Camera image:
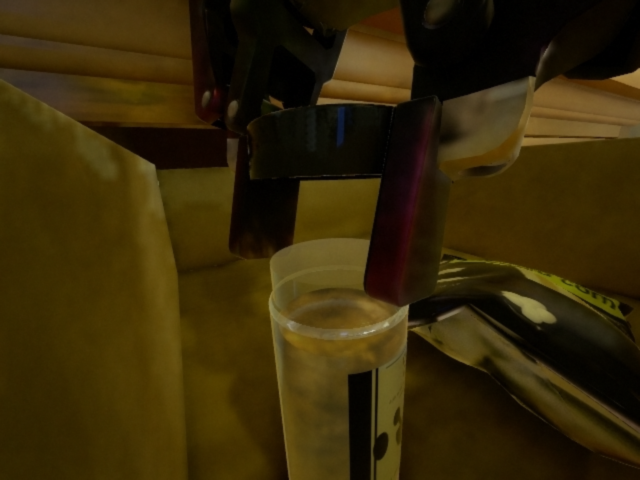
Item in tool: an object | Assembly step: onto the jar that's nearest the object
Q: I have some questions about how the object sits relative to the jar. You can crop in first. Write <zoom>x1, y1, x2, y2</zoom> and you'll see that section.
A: <zoom>230, 70, 530, 370</zoom>
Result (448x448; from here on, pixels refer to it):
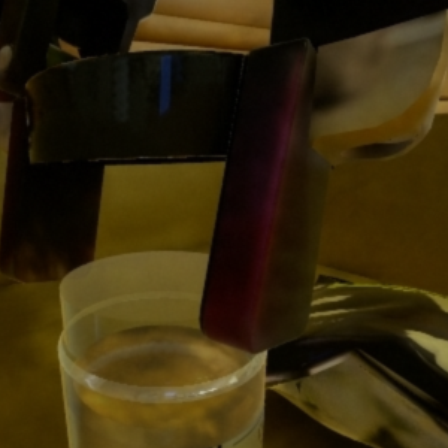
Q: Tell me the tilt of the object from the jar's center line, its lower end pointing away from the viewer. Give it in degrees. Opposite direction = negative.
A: -5
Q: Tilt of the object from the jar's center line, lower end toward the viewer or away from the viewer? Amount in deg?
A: toward, 5°
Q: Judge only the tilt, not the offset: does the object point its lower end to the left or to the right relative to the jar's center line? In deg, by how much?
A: 0°
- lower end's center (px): [156, 161]
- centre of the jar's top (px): [158, 276]
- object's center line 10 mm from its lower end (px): [155, 103]
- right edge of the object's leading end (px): [281, 158]
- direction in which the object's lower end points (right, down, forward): [0.03, 0.98, 0.21]
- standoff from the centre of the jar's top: 22.3 mm
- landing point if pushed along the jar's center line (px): [159, 277]
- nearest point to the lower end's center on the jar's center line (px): [155, 161]
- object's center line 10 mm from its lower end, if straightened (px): [155, 103]
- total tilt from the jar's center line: 5°
